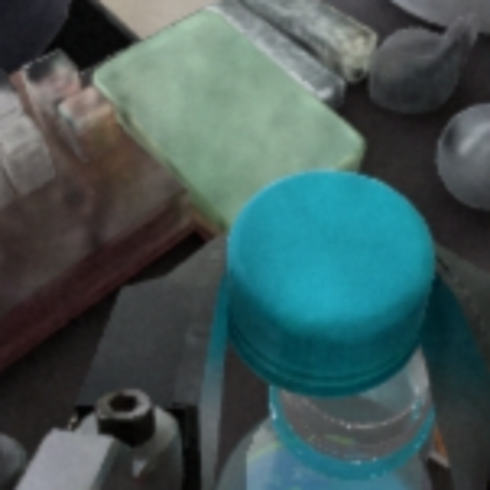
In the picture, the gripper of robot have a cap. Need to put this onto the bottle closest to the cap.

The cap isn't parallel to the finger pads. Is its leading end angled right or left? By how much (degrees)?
0 degrees
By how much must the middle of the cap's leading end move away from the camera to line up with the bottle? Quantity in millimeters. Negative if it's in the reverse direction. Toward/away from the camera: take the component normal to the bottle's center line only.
-5.8
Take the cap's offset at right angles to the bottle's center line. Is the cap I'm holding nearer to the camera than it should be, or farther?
It's farther than it should be.
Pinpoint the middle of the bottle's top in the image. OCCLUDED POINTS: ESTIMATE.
(361, 362)
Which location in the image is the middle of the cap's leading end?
(324, 307)
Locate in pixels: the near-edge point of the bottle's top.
(349, 433)
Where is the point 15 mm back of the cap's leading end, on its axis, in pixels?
(331, 252)
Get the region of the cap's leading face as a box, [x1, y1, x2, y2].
[222, 227, 424, 400]
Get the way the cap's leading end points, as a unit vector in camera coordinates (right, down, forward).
[-0.02, 0.59, 0.81]
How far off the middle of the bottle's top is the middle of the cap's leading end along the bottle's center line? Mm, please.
5.2 mm
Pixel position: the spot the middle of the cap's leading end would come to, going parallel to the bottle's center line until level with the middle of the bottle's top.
(322, 323)
